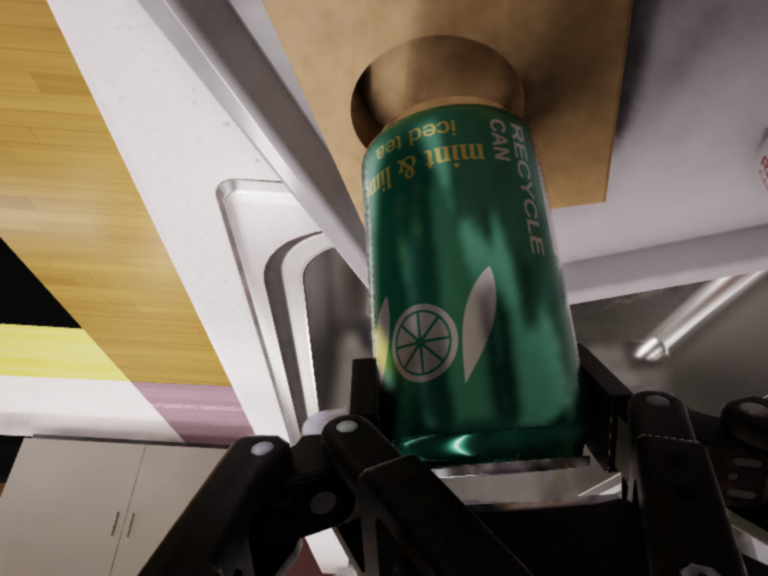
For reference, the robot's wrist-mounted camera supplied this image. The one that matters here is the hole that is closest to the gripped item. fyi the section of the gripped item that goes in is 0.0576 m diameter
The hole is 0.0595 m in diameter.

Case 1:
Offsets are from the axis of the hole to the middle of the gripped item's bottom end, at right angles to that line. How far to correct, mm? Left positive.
3 mm
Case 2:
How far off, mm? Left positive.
-3 mm
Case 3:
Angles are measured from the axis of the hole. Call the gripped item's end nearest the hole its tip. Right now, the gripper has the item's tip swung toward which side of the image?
Left
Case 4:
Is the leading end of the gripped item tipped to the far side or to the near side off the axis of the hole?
near side
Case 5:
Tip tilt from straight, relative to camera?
14° toward the camera.
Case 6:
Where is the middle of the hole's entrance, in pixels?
[436, 115]
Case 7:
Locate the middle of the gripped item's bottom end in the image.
[445, 140]
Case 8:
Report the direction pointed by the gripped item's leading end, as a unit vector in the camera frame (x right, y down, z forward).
[-0.07, -0.95, 0.32]
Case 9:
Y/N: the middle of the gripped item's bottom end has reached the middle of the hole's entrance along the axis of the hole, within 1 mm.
no
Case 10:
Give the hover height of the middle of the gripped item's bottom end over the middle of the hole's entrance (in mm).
13 mm
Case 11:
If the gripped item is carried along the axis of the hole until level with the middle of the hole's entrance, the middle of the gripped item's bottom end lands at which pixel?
[444, 114]
